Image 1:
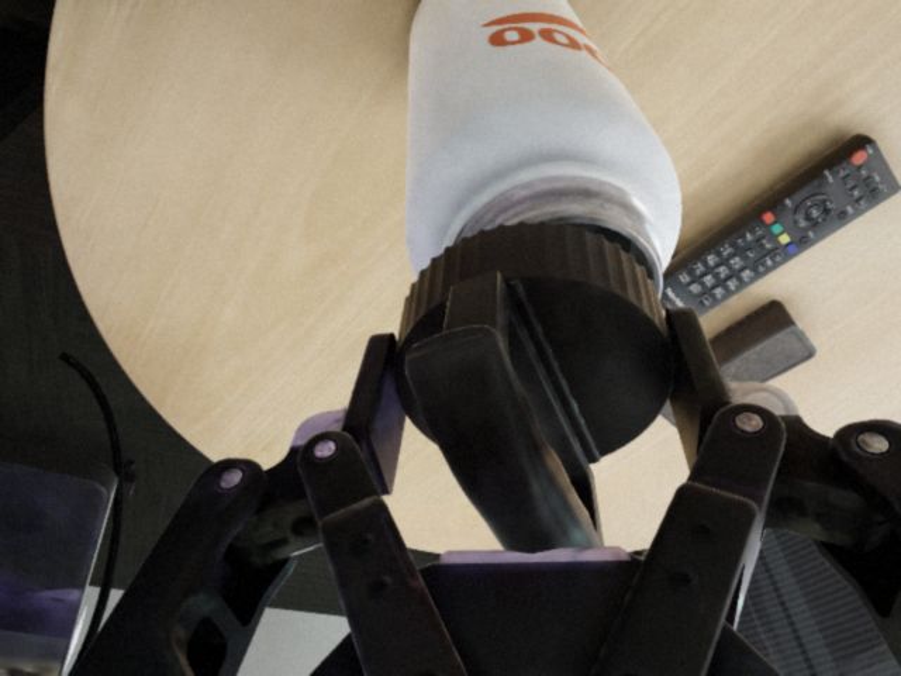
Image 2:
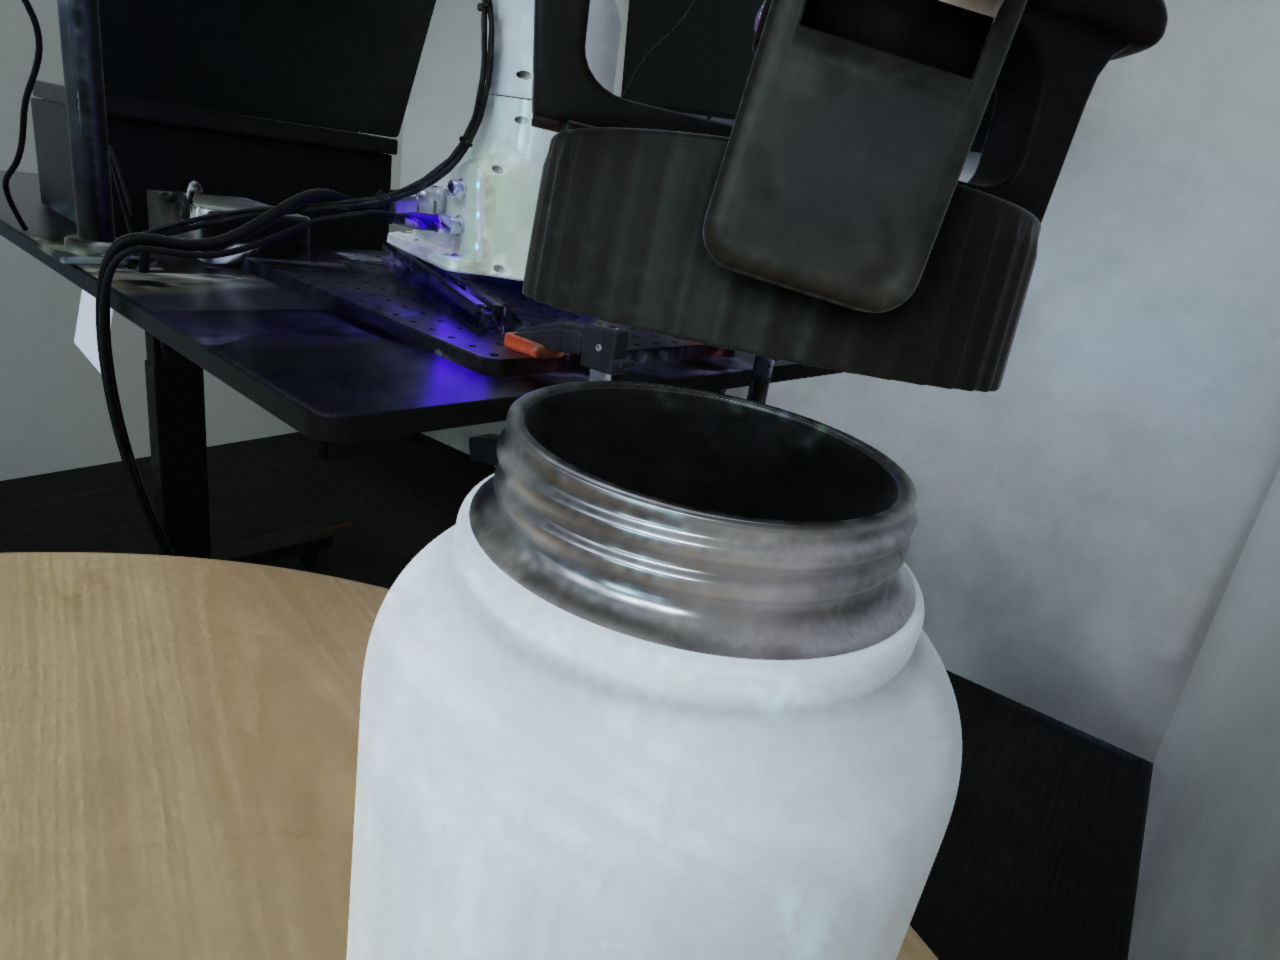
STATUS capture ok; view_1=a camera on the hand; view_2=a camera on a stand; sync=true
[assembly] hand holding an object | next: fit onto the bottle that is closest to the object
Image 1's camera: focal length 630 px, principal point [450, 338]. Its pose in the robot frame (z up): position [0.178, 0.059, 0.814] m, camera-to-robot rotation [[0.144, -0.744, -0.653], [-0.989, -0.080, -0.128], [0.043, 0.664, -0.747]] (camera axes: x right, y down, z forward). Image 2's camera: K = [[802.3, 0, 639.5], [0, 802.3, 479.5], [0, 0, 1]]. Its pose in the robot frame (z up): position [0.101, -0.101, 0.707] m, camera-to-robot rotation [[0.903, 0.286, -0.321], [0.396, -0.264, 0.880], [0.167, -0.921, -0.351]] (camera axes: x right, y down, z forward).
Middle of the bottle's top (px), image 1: [561, 303]
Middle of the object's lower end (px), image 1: [528, 330]
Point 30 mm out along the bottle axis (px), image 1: [582, 378]
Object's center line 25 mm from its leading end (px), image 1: [531, 400]
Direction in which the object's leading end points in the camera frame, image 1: [0.06, -0.67, 0.74]
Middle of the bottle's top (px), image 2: [712, 437]
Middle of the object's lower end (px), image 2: [753, 338]
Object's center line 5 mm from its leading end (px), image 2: [761, 304]
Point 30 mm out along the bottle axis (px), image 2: [759, 218]
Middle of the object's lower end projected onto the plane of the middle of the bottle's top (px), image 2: [735, 421]
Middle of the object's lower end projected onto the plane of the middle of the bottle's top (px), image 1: [522, 300]
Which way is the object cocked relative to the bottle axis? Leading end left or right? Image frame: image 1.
Right
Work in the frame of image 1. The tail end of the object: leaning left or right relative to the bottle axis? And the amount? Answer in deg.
6 degrees left
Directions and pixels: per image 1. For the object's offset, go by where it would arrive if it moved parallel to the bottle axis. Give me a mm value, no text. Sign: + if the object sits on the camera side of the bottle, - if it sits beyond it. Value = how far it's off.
4.6
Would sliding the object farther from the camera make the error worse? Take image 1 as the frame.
No
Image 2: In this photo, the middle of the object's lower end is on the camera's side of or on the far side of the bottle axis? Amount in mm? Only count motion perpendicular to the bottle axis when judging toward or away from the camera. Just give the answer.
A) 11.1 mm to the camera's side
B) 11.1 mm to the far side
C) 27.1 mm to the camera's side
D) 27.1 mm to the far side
B
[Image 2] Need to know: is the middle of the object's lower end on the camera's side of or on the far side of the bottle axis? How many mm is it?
11.1 mm to the far side
